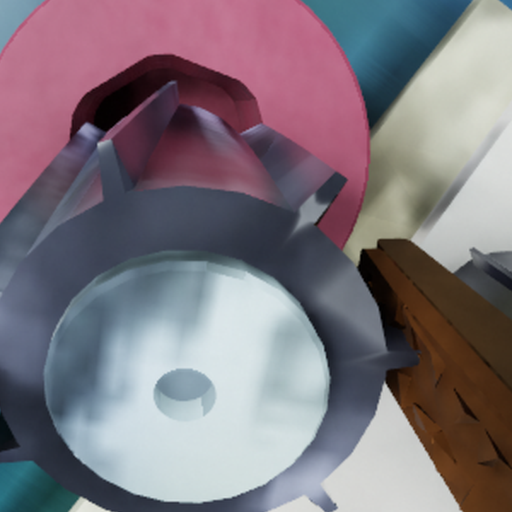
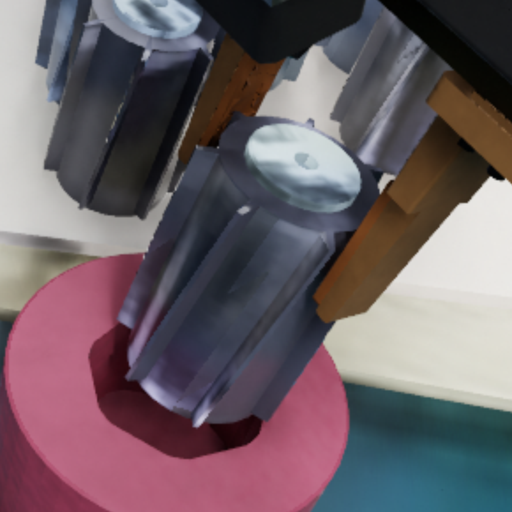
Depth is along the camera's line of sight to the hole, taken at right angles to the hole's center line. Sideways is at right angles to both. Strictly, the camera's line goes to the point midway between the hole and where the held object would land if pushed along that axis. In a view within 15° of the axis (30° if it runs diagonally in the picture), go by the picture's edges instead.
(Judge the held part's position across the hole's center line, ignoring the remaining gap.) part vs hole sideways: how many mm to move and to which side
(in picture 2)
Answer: 3 mm, left
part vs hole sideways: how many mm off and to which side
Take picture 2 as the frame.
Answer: 3 mm, right
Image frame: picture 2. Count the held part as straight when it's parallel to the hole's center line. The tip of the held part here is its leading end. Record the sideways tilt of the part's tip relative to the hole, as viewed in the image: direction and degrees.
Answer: Left, 4°
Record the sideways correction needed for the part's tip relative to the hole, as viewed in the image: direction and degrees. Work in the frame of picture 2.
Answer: Right, 4°
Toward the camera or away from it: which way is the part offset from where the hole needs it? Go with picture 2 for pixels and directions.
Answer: Away
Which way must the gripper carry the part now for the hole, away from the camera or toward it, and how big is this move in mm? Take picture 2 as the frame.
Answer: Toward the camera, 5 mm.
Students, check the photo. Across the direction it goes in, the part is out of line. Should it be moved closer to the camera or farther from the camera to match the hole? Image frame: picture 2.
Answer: Closer
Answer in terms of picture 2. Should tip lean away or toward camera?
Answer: away
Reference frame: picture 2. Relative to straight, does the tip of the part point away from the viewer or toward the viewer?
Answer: toward
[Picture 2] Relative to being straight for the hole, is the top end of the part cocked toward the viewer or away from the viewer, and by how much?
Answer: Away from the viewer, 6°
